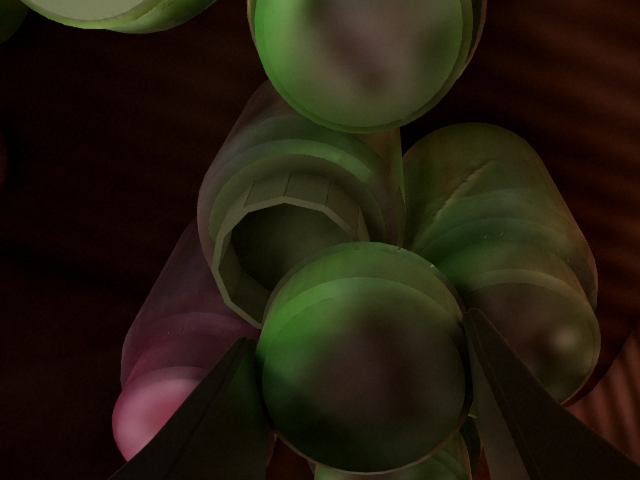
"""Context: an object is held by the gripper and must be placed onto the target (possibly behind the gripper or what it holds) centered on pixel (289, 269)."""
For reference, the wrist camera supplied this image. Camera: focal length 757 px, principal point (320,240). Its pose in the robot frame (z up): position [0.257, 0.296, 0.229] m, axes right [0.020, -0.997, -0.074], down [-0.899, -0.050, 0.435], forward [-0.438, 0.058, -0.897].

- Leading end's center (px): (364,340)
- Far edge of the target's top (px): (282,335)
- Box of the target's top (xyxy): [212, 197, 367, 335]
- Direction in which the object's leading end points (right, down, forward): [0.07, -0.33, 0.94]
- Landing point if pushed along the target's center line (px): (366,301)
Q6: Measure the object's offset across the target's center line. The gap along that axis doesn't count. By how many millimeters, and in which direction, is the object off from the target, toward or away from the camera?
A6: 5 mm away from the camera
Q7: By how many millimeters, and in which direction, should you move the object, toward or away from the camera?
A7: 5 mm toward the camera
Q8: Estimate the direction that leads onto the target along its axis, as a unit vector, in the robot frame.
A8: [0.00, 0.00, -1.00]
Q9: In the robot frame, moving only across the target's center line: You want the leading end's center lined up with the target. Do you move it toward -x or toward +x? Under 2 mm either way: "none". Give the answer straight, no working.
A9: +x
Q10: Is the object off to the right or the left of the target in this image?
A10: The right
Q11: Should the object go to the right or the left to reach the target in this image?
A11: The left
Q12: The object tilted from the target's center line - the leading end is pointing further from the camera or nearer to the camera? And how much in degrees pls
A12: Further, 6.7°
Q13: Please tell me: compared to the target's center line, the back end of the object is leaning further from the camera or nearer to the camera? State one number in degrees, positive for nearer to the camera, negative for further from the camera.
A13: +6.7
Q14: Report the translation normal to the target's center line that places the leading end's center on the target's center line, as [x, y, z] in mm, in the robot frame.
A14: [6.4, 15.8, 0.0]
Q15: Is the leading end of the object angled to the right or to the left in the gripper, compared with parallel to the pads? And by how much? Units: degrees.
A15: Right, 0.4°
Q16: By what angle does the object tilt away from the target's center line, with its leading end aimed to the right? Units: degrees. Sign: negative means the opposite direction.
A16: +0.7
